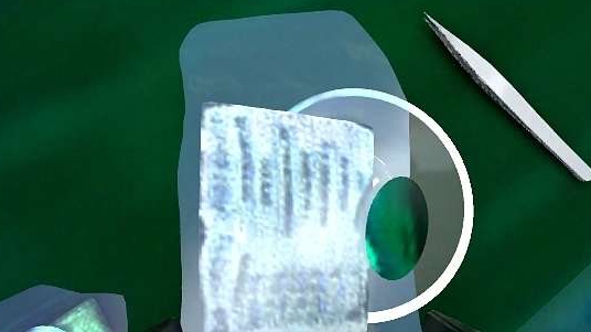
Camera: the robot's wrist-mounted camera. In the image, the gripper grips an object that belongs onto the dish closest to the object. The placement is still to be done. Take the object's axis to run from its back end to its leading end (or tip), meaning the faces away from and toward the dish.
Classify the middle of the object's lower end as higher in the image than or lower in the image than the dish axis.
higher
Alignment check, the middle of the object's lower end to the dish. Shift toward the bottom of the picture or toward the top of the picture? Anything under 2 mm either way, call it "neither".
down
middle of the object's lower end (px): x=299, y=183
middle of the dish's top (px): x=358, y=195
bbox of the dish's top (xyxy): [242, 87, 474, 323]
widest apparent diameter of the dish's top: 240 px
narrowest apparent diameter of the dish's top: 227 px
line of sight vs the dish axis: 10.6°
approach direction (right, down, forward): [-0.01, 0.24, 0.97]
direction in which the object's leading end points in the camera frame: [-0.02, 0.23, 0.97]
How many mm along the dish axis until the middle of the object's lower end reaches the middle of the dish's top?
Can't tell exactly when looking along the axis: roughly 0 to 3 mm. A side view would help.
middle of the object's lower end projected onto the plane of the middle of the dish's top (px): x=299, y=183
